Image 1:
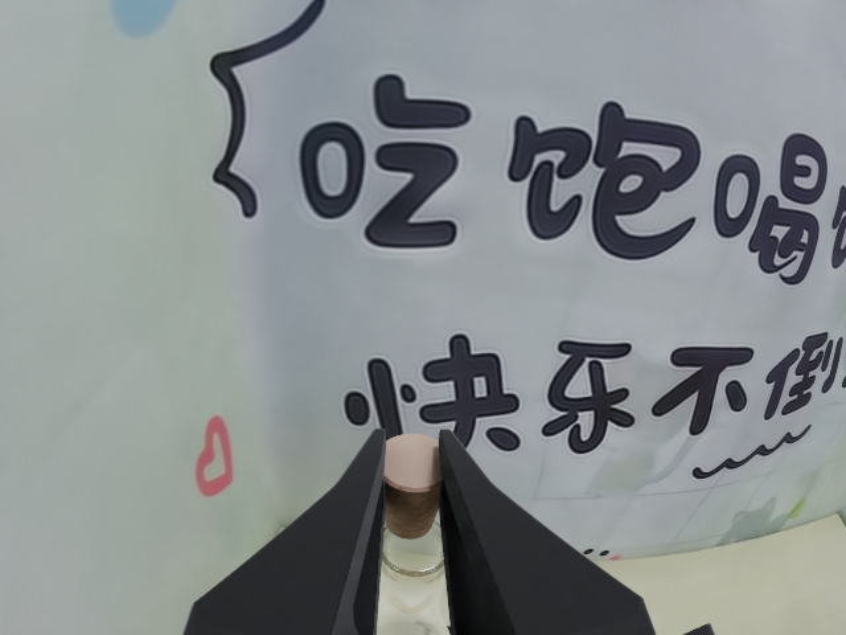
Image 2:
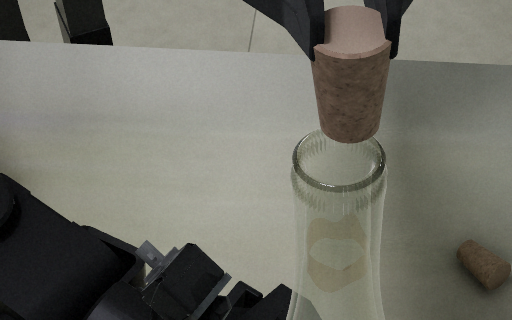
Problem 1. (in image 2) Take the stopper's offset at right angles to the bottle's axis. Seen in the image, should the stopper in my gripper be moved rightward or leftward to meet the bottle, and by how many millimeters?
Leftward, 2.8 mm
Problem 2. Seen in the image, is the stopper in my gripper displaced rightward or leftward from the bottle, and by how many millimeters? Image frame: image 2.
Rightward, 2.8 mm
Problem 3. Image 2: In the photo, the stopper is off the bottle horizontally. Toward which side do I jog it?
The left side
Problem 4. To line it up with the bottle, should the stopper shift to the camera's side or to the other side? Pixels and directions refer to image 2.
the other side
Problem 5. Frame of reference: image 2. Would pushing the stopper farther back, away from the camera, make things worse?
No
